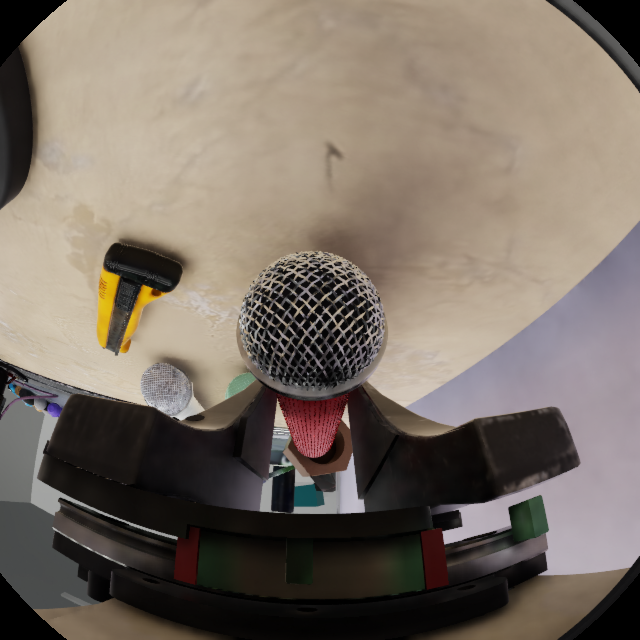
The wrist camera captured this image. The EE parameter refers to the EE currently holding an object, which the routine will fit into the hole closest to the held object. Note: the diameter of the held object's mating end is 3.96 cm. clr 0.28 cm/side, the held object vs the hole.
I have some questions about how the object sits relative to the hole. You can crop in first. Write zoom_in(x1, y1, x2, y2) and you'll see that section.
zoom_in(250, 350, 420, 520)
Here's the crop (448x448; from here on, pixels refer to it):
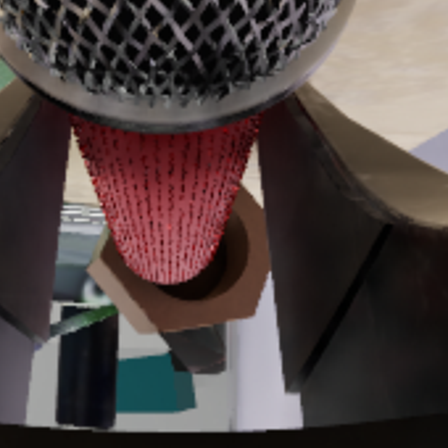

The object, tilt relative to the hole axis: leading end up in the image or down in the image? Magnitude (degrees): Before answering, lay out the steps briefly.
Leading end at (167, 236)
50 mm back along its center line: (166, 207)
If it were straight, that would be at (198, 215)
The difference has a component of 6.8 px up in the image
At about 3.01 px/mm, that's 6.8 / 3.01 = 2.3 mm
Its tail end leans asin(2.3 / 50) = 3° that way, so its leading end points down in the image
So: down, 3 degrees

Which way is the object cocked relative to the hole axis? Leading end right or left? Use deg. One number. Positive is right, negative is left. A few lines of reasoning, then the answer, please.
Leading end at (167, 236)
50 mm back along its center line: (166, 207)
If it were straight, that would be at (198, 215)
The difference has a component of 30.8 px left
At about 3.06 px/mm, that's 30.8 / 3.06 = 10.1 mm
Its tail end leans asin(10.1 / 50) = 12° that way, so its leading end points right
So: 12

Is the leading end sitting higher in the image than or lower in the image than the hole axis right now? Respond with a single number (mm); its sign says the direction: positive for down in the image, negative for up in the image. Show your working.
Leading end at (167, 236), hole at (194, 245)
Gap along the axis ≈ 6.0 mm
Pushed straight in, it lands at (164, 238)
Its miss has a component of 6.5 px up in the image
Scale that way ≈ 2.46 px/mm
Offset = 6.5 / 2.46 = 2.6 mm
So: -2.6

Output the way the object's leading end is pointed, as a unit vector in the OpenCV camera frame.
[-0.02, 0.57, 0.82]

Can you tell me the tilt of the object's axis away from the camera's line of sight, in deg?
11 degrees

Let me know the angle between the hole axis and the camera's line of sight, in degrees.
15 degrees
